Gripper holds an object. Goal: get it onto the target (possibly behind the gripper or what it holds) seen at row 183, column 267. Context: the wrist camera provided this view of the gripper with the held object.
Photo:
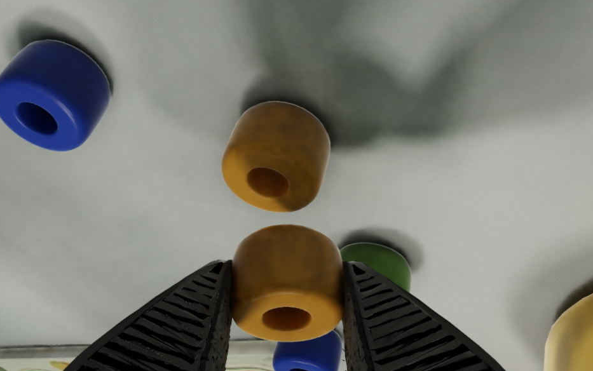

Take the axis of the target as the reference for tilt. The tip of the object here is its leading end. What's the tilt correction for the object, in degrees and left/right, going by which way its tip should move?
13.2° right

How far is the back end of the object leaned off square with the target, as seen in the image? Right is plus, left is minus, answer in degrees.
13.2°

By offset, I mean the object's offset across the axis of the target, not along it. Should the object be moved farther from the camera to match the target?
No

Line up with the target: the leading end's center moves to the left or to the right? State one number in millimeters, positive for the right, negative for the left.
-10.6

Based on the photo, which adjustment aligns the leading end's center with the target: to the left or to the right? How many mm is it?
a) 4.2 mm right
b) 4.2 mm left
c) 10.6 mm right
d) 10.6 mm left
d
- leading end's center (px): (287, 252)
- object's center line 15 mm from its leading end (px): (287, 304)
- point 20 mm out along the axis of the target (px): (246, 243)
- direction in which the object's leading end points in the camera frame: [0.01, -0.77, 0.64]
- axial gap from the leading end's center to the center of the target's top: 15.4 mm
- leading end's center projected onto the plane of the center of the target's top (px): (301, 206)
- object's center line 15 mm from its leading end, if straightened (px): (272, 302)
